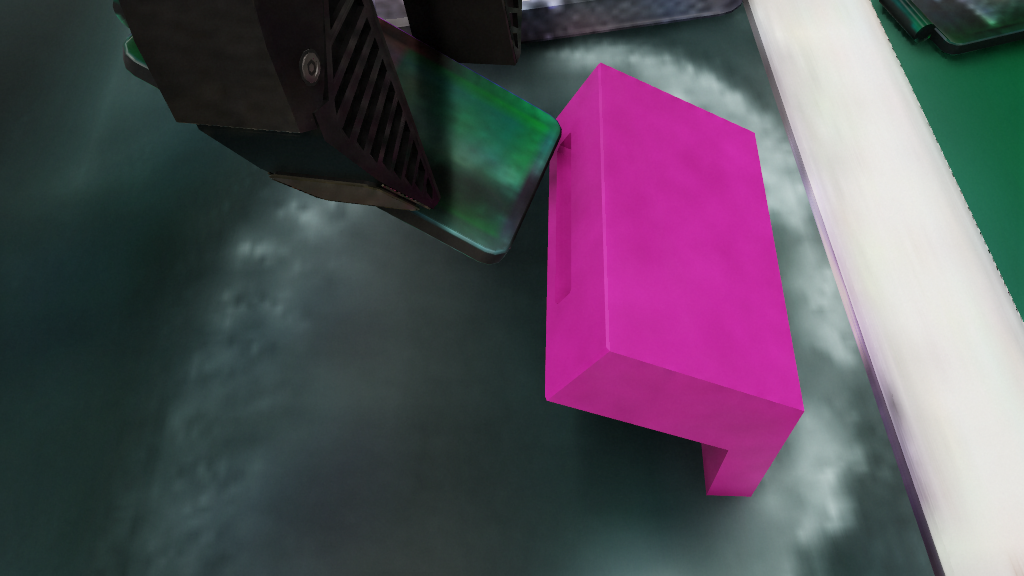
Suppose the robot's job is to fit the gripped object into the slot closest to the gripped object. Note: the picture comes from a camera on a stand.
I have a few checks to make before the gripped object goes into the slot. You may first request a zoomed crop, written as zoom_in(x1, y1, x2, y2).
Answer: zoom_in(340, 50, 650, 360)
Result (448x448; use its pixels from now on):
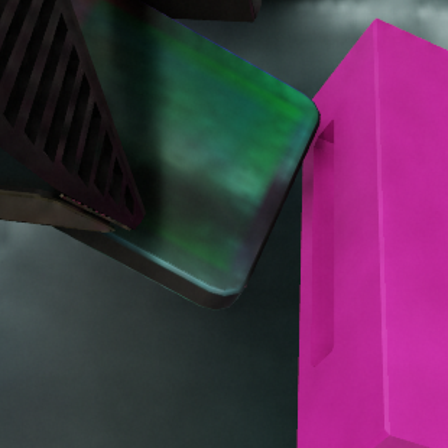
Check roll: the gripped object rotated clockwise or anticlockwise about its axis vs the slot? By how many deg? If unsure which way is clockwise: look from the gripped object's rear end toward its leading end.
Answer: 3° clockwise
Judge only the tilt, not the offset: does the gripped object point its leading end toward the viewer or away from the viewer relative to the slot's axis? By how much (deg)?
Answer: 15° toward
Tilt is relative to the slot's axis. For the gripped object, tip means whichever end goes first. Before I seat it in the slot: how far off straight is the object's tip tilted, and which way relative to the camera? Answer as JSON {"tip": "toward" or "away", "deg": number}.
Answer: {"tip": "toward", "deg": 15}
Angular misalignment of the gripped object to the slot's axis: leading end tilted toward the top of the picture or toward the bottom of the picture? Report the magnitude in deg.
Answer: 8° down
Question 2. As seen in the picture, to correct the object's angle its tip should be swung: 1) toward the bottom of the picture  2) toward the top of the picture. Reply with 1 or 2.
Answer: 2
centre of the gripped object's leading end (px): (280, 208)
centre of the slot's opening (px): (323, 236)
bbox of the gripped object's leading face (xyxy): [228, 111, 326, 317]
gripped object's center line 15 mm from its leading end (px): (202, 165)
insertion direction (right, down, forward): [0.89, 0.29, 0.36]
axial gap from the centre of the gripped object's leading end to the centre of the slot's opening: 9 mm
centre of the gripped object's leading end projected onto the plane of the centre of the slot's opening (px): (326, 225)
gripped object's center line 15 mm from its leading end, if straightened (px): (200, 178)
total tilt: 17°
